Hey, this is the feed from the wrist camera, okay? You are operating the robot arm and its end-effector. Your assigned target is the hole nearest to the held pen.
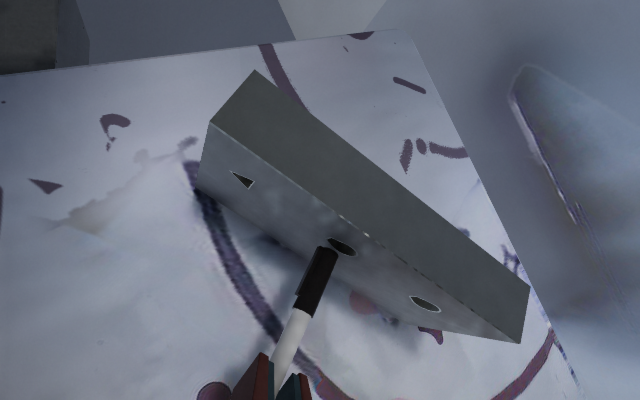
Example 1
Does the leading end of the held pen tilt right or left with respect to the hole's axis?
left
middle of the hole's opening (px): [341, 247]
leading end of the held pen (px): [328, 250]
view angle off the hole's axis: 71 deg
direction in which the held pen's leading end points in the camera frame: [0.41, -0.77, 0.49]
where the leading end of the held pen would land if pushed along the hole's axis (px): [332, 244]
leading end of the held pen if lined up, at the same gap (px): [338, 254]
